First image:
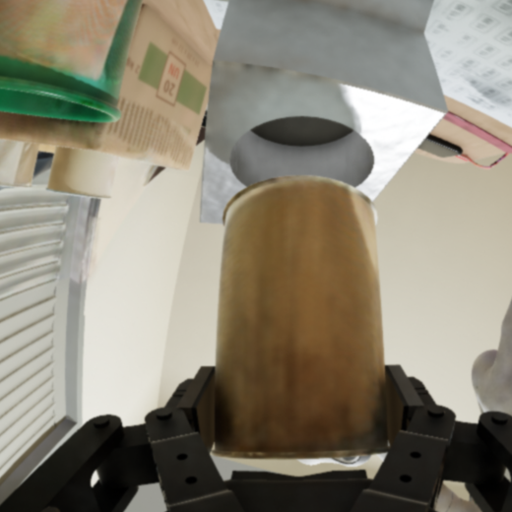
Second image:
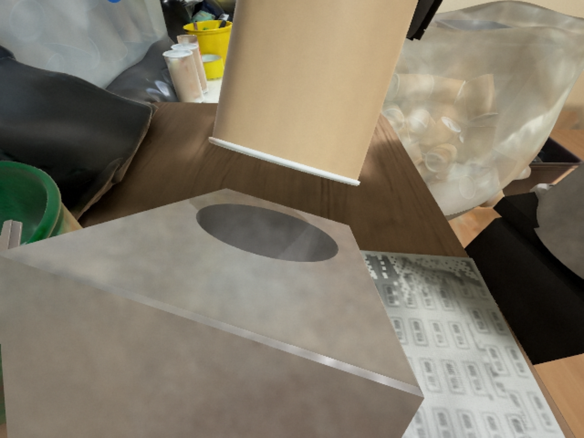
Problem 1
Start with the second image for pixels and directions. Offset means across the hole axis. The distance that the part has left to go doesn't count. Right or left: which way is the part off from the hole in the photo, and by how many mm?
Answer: Left, 0.8 mm
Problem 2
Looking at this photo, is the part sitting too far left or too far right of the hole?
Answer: It's sitting too far left.
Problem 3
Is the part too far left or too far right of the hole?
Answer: left
